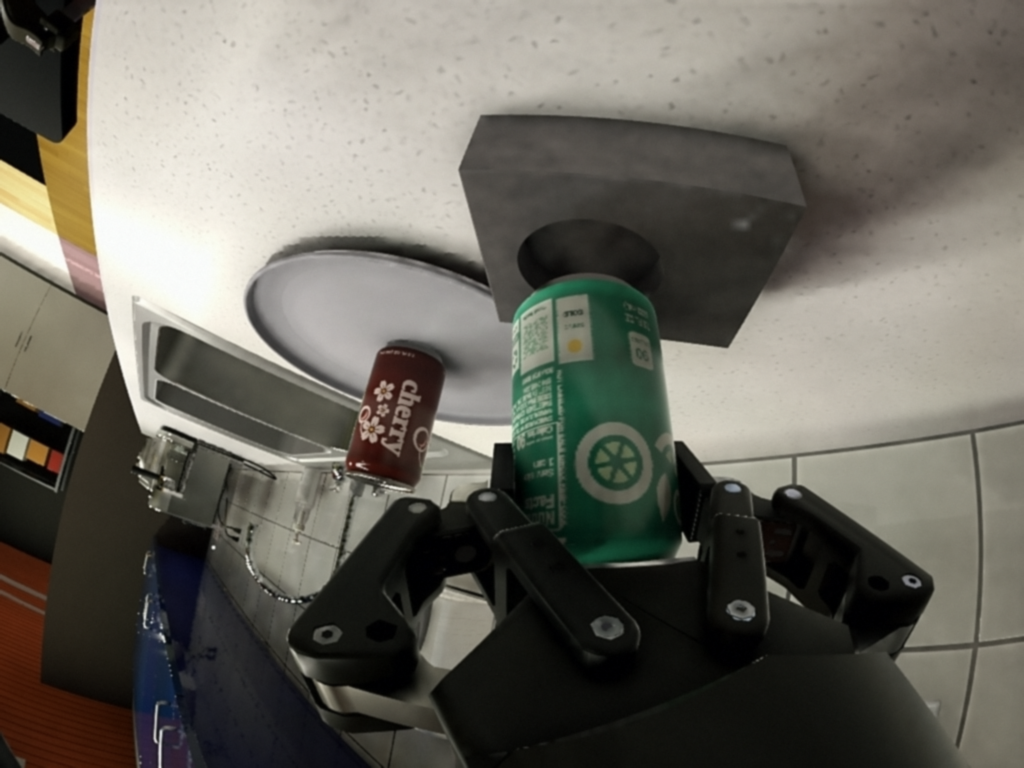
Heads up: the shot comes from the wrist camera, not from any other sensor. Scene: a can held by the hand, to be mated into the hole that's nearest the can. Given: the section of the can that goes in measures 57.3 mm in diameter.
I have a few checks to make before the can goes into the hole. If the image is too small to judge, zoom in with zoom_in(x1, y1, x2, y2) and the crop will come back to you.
zoom_in(260, 170, 780, 690)
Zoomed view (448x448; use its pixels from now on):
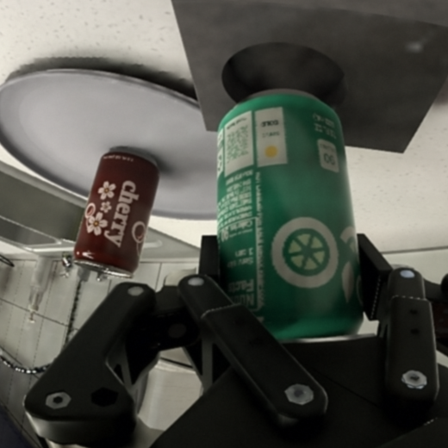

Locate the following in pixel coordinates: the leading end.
(278, 117)

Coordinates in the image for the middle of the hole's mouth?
(284, 86)

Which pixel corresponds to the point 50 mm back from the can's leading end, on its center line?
(285, 218)

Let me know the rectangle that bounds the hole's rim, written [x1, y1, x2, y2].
[222, 42, 347, 120]

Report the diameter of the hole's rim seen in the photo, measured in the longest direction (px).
127 px

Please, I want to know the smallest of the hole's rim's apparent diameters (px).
77 px

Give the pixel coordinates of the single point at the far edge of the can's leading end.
(275, 142)

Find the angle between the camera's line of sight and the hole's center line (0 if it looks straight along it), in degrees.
52°

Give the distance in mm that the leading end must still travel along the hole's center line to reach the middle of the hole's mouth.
9 mm

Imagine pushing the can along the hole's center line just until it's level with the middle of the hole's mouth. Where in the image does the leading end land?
(280, 102)

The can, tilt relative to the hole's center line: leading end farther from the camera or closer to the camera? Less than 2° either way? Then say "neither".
neither

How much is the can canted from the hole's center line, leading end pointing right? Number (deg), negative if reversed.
-10

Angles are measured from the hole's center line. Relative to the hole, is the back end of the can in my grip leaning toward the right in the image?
Yes

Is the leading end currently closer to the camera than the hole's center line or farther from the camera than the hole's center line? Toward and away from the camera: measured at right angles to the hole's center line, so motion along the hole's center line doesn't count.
farther

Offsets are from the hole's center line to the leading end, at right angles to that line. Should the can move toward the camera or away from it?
toward
